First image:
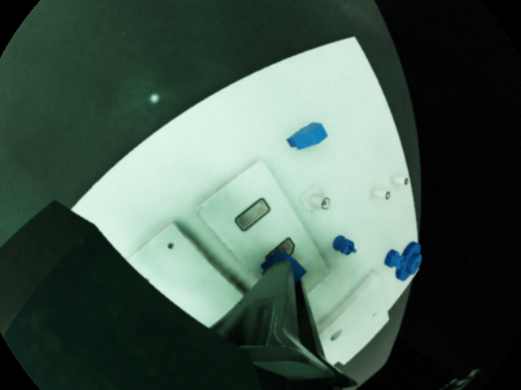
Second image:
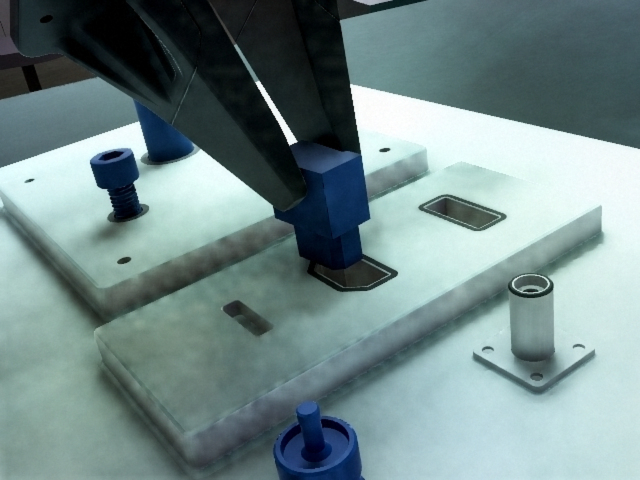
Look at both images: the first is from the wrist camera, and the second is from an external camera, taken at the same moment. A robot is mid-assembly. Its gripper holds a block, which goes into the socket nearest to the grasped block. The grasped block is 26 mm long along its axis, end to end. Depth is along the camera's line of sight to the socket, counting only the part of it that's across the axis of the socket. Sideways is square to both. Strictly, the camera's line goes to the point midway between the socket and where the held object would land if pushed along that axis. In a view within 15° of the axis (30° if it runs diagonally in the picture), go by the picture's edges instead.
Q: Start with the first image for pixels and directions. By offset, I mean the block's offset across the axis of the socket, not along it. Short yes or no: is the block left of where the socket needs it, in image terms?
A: Yes

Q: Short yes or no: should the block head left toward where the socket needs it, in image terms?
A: No
